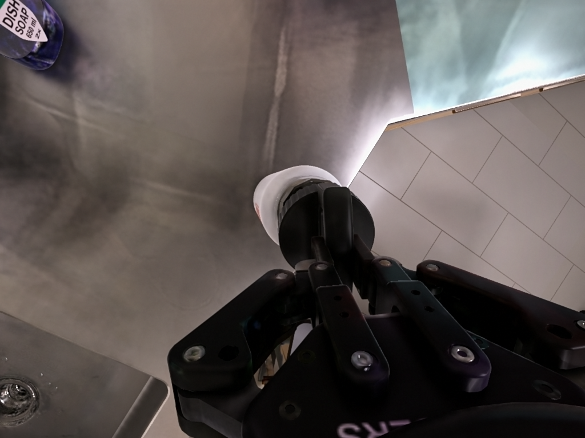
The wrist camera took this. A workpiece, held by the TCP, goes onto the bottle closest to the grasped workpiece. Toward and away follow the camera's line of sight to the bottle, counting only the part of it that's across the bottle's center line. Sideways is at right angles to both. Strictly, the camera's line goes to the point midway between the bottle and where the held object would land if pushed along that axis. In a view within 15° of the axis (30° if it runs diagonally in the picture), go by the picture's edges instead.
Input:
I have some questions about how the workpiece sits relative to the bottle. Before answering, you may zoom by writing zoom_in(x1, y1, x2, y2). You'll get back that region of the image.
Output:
zoom_in(210, 130, 390, 310)
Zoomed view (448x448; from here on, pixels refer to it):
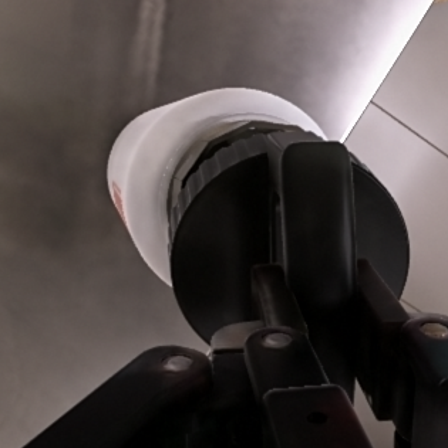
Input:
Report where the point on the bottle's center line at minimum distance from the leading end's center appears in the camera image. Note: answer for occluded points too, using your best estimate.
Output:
(288, 220)
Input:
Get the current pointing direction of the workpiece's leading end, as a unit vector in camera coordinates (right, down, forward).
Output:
[-0.05, -0.32, 0.95]
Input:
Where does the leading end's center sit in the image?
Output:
(279, 240)
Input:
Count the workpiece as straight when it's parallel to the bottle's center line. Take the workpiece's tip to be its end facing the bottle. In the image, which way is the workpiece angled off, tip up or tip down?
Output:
Tip up
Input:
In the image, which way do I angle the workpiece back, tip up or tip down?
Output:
Tip down
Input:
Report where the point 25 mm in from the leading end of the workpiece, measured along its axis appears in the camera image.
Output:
(293, 271)
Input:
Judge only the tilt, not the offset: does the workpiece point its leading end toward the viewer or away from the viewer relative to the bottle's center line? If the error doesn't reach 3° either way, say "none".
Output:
none
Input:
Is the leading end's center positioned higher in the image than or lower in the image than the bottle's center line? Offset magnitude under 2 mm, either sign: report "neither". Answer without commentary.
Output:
lower
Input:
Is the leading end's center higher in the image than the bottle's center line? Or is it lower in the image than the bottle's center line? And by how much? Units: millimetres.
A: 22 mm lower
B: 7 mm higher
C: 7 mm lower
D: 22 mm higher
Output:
C
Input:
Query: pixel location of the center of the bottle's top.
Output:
(266, 211)
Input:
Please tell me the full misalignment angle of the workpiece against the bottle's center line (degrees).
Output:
13
